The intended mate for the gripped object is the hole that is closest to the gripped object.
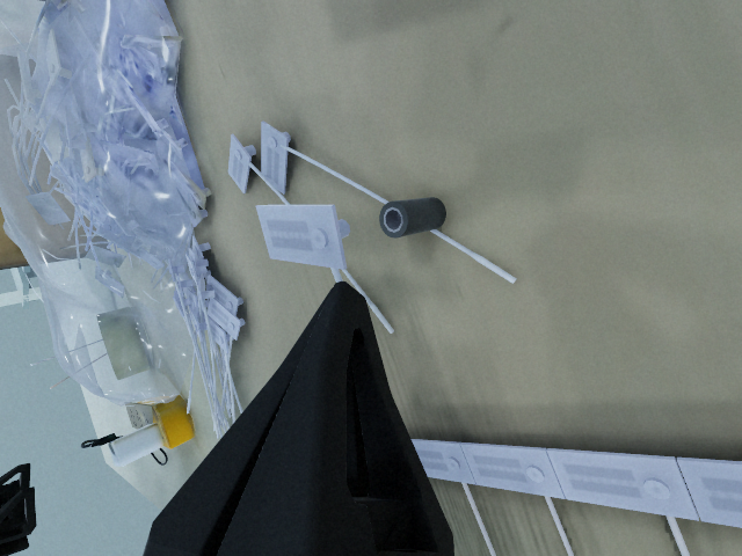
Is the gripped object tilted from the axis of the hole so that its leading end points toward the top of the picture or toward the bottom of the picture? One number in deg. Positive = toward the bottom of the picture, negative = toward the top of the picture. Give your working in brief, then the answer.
Leading end at (343, 227)
10 mm back along its center line: (322, 237)
If it were straight, that would be at (320, 231)
The difference has a component of 5.6 px toward the bottom of the picture
At about 3.2 px/mm, that's 5.6 / 3.2 = 1.7 mm
Its rear end leans asin(1.7 / 10) = 10° that way, so its leading end points toward the top of the picture
Answer: -10

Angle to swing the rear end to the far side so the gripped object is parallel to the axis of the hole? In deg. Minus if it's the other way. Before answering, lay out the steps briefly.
If it were straight, the gripped object would be seen about 47° from end-on
It's seen about 46° from end-on
Its rear end leans 47 - 46 = 1° to the near side, so its leading end points to the far side
Answer: 1
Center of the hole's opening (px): (393, 219)
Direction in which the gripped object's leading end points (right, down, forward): [0.61, -0.39, 0.69]
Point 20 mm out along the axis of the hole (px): (357, 225)
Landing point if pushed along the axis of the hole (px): (393, 219)
